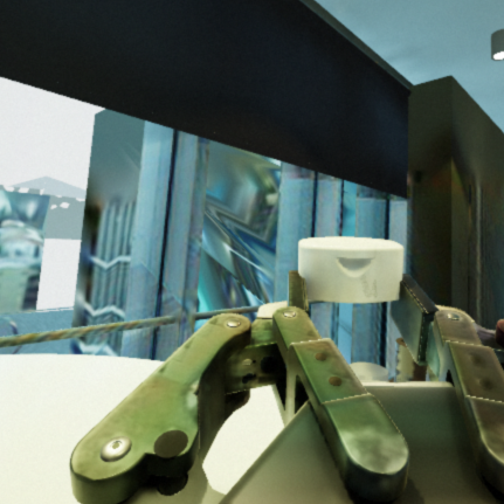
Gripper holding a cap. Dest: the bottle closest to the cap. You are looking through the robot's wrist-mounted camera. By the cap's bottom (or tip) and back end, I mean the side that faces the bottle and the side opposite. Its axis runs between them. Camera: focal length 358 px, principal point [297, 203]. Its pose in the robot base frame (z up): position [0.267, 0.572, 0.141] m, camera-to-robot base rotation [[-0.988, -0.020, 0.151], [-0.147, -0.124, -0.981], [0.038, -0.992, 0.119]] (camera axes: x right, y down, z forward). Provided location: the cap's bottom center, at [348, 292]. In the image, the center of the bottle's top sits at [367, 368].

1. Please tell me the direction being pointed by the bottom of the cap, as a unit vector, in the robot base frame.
[0.01, -0.18, -0.98]

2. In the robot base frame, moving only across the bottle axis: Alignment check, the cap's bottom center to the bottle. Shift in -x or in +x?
-x

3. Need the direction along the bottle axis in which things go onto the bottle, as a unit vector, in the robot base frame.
[0.00, 0.00, -1.00]

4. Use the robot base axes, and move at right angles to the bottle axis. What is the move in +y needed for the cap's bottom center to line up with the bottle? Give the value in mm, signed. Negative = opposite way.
0.1

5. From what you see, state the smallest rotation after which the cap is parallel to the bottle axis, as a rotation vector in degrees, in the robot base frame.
[10, 1, 0]

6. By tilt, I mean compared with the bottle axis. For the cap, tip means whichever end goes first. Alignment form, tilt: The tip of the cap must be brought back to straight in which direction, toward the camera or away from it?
The tip must be brought back 10° toward the camera.

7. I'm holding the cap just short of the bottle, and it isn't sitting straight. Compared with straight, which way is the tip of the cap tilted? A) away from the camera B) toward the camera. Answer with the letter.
A

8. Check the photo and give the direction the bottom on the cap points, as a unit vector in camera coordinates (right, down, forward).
[-0.02, 1.00, 0.06]

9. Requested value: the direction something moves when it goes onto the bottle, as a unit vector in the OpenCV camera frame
[-0.04, 0.99, -0.12]

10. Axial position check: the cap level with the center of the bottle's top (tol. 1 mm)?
No

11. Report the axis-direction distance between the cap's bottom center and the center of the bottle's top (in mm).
32.4 mm

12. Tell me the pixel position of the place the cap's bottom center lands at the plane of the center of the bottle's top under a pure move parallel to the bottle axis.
[346, 366]

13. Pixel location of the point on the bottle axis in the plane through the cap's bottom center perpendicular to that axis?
[368, 293]

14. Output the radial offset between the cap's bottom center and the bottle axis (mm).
9.0 mm
